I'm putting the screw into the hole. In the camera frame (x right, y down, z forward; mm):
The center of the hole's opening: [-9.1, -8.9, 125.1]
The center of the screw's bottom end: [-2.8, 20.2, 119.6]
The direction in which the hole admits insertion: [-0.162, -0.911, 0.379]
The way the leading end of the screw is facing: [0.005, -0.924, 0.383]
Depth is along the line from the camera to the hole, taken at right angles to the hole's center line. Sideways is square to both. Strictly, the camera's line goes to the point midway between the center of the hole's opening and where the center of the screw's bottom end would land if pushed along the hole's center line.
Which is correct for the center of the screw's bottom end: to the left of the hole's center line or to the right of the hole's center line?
Right
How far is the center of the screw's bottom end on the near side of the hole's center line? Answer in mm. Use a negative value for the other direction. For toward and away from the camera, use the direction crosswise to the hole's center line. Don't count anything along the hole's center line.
-6
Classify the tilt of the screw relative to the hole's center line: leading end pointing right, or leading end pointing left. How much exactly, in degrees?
9.6° right
